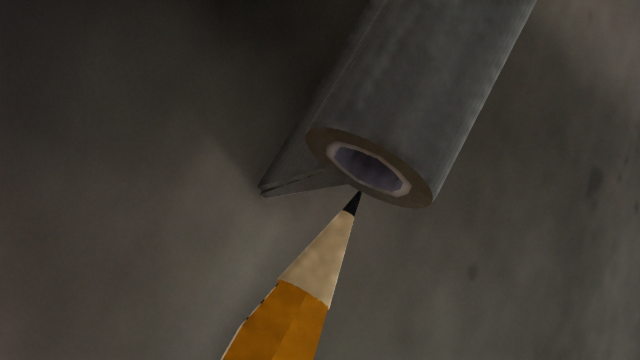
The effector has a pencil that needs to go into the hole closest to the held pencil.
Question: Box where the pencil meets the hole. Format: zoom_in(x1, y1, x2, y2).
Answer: zoom_in(240, 20, 580, 360)
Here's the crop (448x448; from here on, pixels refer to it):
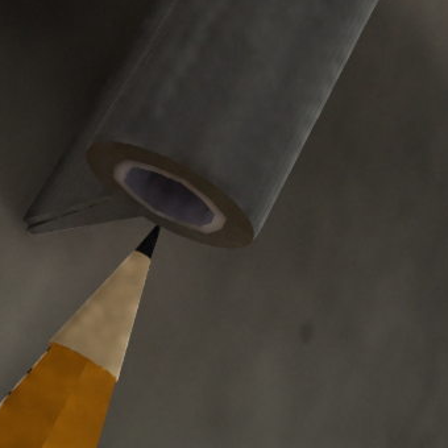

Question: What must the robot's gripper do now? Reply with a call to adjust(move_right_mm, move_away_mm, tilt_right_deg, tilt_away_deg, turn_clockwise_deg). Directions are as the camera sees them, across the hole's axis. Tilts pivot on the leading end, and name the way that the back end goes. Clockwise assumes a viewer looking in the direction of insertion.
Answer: adjust(-0.4, -3.6, 0, 0, 0)

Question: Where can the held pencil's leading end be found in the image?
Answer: [158, 226]

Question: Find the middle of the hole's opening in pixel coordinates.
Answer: [168, 197]

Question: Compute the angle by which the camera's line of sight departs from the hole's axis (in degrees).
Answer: 70

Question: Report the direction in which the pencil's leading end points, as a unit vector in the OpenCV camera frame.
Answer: [0.48, -0.83, 0.29]

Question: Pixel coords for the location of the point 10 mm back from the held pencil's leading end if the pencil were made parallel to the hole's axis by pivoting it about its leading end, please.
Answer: [90, 349]

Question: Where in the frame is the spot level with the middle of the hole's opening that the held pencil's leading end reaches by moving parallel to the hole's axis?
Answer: [164, 215]

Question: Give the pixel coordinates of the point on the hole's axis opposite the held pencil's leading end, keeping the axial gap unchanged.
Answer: [161, 209]
